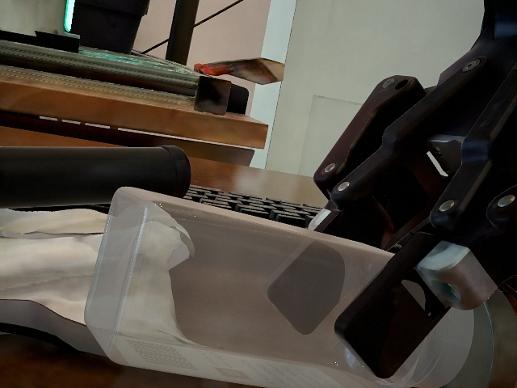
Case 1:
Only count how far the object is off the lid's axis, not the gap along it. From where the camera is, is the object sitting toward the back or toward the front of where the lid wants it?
back
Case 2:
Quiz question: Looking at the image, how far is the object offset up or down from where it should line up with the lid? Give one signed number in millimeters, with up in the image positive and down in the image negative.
+5 mm
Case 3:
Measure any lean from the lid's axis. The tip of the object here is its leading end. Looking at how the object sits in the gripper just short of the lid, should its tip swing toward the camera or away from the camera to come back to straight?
Its tip should swing 3° toward the camera.
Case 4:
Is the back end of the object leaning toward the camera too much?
Yes
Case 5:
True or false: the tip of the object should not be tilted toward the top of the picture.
False
